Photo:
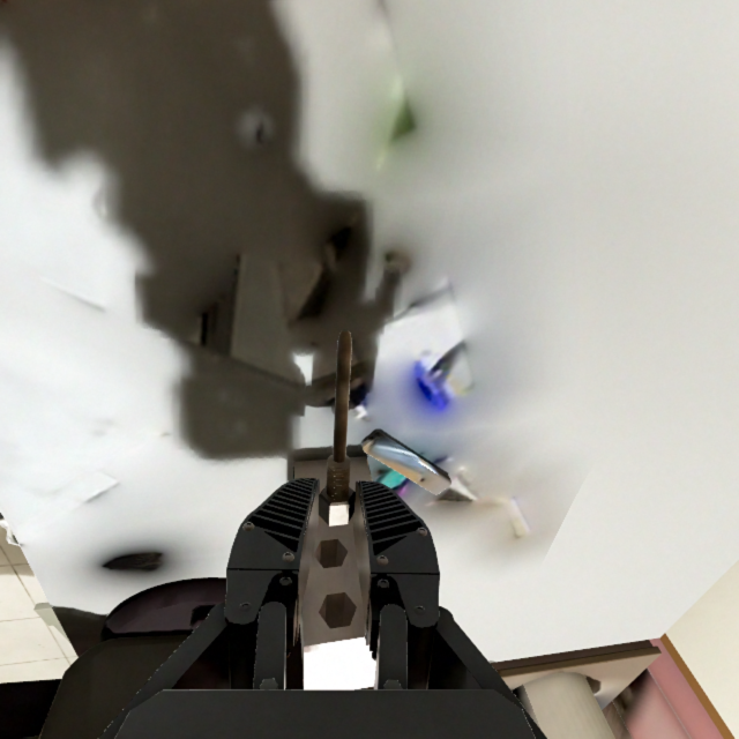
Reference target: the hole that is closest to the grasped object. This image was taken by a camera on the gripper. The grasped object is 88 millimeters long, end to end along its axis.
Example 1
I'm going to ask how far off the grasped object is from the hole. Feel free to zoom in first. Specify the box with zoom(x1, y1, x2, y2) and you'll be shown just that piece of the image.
zoom(260, 400, 470, 610)
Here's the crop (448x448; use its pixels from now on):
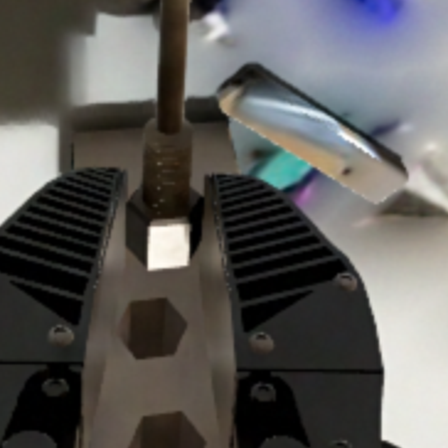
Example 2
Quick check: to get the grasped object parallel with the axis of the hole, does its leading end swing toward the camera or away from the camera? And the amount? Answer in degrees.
Away, 8.9°
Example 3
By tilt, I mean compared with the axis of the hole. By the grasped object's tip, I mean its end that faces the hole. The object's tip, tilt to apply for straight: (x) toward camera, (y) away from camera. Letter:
y
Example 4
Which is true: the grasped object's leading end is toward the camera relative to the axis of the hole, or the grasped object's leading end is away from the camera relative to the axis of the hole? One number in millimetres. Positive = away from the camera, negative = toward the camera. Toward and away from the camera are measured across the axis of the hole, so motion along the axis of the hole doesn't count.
-3
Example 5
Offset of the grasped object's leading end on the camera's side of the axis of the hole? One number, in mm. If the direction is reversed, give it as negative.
+3
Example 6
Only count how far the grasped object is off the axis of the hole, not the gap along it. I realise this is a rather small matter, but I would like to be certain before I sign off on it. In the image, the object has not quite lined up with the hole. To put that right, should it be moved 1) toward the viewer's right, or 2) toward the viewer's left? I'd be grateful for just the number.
2
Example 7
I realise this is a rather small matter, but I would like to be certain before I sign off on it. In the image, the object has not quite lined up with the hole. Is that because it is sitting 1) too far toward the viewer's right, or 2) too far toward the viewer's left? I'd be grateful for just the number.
1
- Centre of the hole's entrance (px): x=151, y=327
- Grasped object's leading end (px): x=163, y=245
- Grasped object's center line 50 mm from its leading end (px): x=173, y=43
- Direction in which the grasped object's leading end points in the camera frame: [-0.07, 0.90, 0.44]
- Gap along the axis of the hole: 35 mm
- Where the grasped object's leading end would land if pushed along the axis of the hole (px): x=157, y=340
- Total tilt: 8.9°
